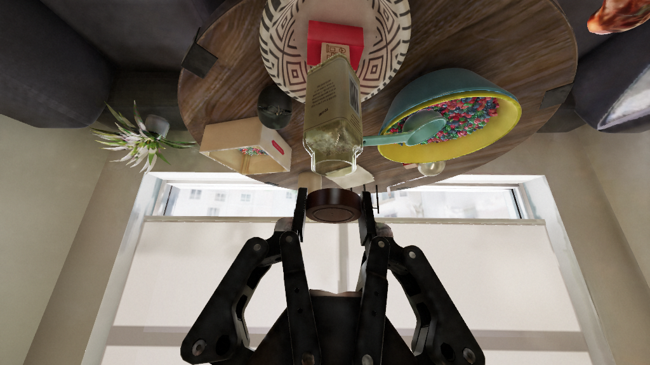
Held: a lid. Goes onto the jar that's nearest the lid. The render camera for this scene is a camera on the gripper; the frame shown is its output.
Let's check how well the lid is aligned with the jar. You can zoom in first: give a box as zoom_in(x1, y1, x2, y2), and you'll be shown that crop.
zoom_in(290, 130, 390, 230)
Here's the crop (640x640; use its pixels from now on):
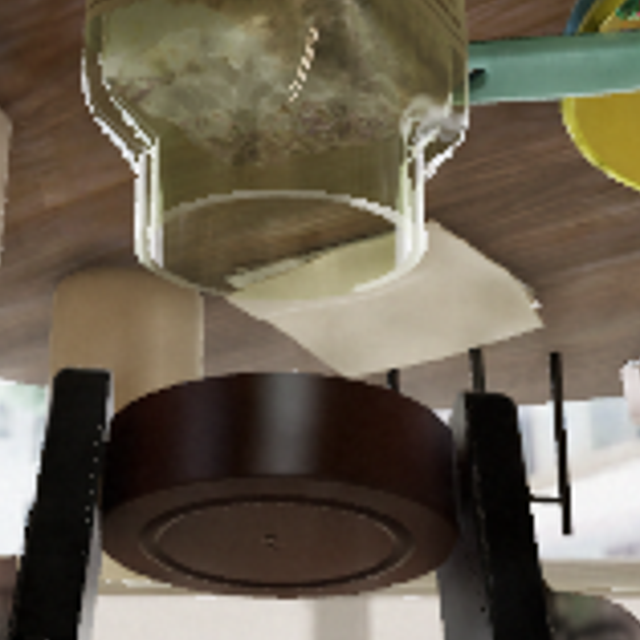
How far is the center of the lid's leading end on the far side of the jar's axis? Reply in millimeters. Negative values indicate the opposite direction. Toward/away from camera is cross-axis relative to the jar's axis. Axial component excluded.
0
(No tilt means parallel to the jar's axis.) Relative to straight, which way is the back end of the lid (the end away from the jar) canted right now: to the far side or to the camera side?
Camera side
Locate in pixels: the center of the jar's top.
[279, 251]
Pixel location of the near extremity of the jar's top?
[279, 189]
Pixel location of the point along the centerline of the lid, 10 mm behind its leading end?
[275, 527]
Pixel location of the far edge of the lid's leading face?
[276, 515]
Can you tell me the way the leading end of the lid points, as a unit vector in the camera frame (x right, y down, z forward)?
[0.03, -0.87, 0.48]
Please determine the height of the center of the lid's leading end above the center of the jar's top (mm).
28 mm
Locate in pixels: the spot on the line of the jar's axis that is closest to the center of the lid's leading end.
[278, 452]
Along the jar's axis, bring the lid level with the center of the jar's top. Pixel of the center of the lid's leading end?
[277, 250]
